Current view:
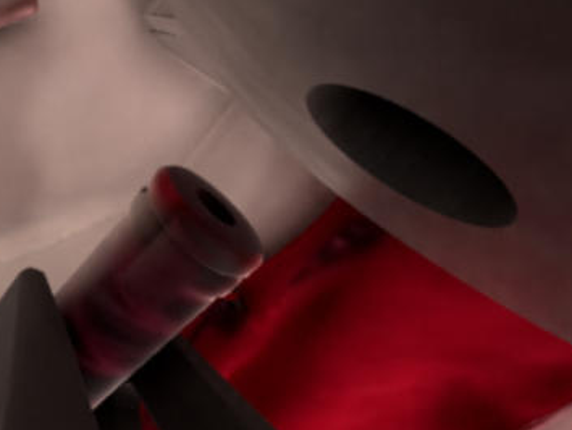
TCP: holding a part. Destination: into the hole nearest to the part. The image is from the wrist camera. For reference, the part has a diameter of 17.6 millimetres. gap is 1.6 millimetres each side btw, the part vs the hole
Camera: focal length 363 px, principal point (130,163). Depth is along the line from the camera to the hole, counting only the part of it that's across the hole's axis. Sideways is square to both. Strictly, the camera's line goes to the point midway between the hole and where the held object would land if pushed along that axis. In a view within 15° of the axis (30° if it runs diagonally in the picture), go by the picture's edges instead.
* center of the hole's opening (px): (391,154)
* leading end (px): (215,206)
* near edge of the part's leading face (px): (194,216)
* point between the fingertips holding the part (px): (66,302)
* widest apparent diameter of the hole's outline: 244 px
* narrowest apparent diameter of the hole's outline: 77 px
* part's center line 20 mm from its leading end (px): (124,298)
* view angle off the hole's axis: 71°
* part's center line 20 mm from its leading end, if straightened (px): (113,311)
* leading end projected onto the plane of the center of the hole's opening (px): (305,113)
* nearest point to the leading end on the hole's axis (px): (277,267)

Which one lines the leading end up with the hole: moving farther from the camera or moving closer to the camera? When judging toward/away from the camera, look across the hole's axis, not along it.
closer

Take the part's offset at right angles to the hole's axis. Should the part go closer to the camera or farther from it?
Closer

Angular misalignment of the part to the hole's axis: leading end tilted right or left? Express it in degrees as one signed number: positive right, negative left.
2

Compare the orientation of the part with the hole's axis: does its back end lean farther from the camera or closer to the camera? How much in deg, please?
14° farther

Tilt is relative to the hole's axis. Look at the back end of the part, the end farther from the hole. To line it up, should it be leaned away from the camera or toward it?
Toward it
